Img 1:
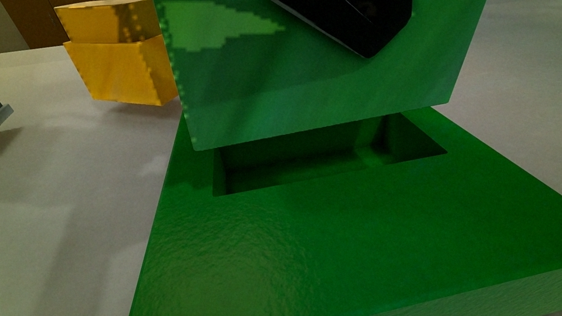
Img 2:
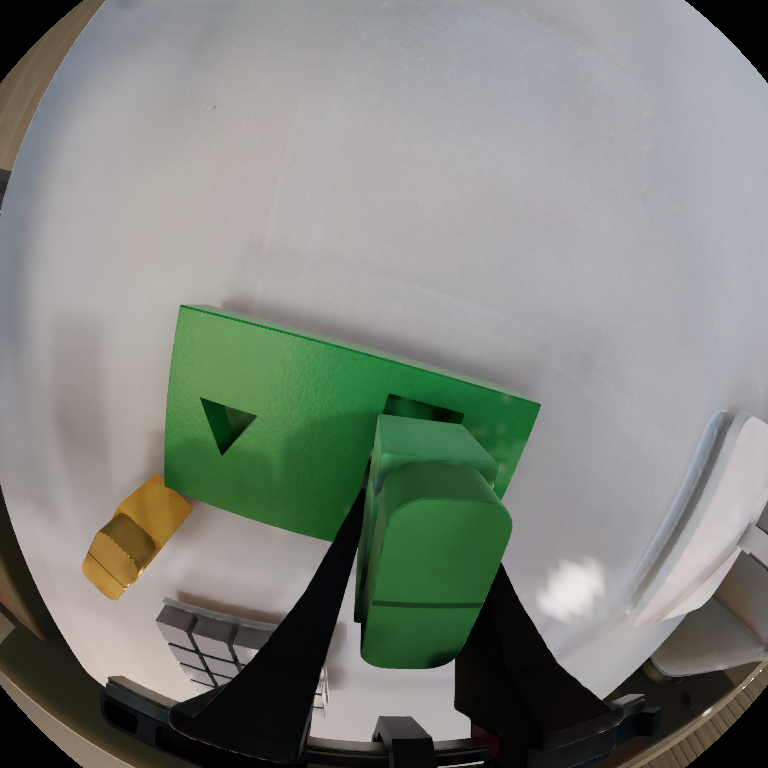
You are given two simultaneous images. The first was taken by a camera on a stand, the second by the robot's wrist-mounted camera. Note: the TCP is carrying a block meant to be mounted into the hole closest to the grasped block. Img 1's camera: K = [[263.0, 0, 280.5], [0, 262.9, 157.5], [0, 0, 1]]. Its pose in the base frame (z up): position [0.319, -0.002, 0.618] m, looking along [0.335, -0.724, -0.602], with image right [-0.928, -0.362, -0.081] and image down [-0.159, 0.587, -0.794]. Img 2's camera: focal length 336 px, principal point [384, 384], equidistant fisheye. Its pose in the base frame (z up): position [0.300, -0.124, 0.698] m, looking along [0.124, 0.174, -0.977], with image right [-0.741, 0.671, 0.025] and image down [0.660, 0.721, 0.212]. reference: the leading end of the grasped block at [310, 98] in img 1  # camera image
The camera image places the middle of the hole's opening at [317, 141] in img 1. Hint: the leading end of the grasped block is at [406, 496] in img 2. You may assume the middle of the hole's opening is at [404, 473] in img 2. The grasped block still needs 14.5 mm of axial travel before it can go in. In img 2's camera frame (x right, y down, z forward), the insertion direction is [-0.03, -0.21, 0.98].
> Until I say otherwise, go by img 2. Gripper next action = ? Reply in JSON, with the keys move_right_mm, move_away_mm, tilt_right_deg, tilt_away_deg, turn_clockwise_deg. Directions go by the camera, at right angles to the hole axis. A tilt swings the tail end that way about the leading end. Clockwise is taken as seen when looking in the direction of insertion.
{"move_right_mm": 0.4, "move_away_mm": -2.4, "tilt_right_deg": -1, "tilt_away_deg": 3, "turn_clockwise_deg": 7}
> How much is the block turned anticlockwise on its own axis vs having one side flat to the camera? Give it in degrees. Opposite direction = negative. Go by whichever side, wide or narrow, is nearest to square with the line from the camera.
-20
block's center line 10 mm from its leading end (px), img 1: [311, 60]
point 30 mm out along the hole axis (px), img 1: [318, 34]
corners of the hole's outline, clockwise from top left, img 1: [214, 131], [388, 103], [449, 153], [212, 197]
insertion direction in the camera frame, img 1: [0.08, 0.79, 0.60]
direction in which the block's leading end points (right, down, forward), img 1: [0.03, 0.81, 0.59]
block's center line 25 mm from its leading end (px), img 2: [414, 533]
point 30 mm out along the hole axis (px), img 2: [411, 513]
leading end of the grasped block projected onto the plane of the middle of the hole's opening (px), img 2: [403, 478]
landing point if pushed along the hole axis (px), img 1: [311, 143]
